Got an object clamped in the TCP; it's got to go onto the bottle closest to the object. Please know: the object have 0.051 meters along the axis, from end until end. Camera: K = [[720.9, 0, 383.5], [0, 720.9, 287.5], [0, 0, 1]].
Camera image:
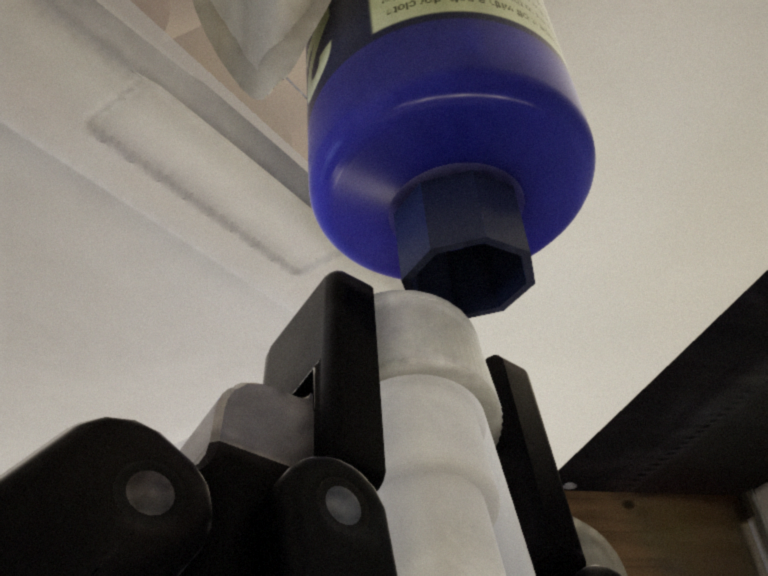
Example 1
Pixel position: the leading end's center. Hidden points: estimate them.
(395, 361)
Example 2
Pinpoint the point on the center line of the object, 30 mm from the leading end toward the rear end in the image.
(423, 505)
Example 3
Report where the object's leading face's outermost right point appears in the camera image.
(479, 345)
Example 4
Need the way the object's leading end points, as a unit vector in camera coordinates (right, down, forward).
[-0.10, -0.53, 0.84]
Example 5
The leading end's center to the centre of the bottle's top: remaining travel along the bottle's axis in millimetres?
9 mm
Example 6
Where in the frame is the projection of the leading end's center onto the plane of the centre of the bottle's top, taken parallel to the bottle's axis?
(391, 317)
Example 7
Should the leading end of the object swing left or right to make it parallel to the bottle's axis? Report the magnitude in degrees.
right, 4.3°
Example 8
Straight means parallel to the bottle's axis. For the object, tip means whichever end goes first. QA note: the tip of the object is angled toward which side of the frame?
Left
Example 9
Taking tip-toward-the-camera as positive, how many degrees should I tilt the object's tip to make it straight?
20.8 degrees
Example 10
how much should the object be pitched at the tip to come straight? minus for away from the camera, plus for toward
+20.8°
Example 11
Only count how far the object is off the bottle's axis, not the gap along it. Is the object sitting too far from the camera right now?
Yes
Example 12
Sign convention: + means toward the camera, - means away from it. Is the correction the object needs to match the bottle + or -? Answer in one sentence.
The correction is +.
